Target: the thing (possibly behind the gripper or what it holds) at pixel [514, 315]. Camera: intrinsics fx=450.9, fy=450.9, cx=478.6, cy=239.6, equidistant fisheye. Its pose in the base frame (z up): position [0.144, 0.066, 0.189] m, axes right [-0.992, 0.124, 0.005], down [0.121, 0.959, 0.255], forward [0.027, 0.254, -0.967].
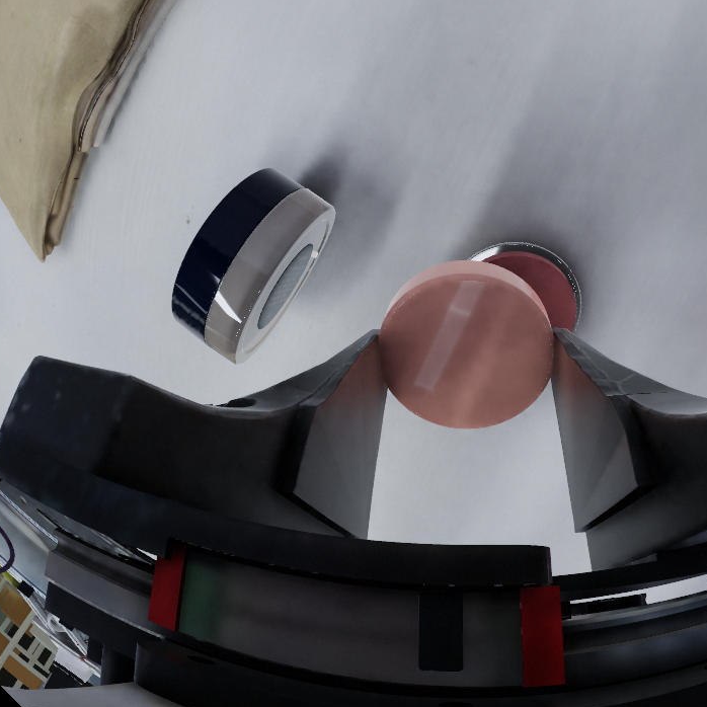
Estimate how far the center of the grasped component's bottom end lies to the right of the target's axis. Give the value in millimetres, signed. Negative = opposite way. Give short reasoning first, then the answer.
Leading end at (466, 340), target at (514, 315)
Gap along the axis ≈ 24.3 mm
Pushed straight on, it lands at (467, 310)
Its miss has a component of 46.5 px to the left
Scale that way ≈ 2.62 px/mm
Offset = 46.5 / 2.62 = 17.7 mm
=> -17.7
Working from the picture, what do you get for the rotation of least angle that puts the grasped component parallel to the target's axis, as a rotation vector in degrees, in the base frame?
[0, 0, 0]
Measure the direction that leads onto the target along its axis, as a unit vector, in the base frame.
[0.00, 0.00, -1.00]
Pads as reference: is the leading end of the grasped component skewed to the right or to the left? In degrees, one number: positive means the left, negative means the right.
0
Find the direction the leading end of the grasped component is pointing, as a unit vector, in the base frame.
[0.01, 0.01, -1.00]
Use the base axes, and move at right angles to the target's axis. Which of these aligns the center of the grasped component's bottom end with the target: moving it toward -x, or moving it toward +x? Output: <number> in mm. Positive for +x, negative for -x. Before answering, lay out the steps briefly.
Move to the right ≈ 17.7 mm, along [-1.00, 0.05, 0.00]
Move away from the viewer ≈ 3.6 mm, along [0.05, 1.00, 0.00]
x: 17.7 × -1.0 + 3.6 × 0.05 = -17.5 mm
=> -17.5
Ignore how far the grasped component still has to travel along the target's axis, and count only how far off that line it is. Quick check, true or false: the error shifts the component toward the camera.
True
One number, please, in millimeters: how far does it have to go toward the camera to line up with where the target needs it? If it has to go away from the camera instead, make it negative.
-3.6 mm
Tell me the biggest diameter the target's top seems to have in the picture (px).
125 px
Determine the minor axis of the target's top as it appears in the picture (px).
112 px
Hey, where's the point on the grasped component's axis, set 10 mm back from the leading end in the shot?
(466, 354)
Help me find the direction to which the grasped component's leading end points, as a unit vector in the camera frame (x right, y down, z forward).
[-0.01, -0.25, 0.97]
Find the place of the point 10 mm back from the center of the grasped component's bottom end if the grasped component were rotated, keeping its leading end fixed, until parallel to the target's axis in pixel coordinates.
(465, 355)
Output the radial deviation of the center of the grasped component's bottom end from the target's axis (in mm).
18.1 mm
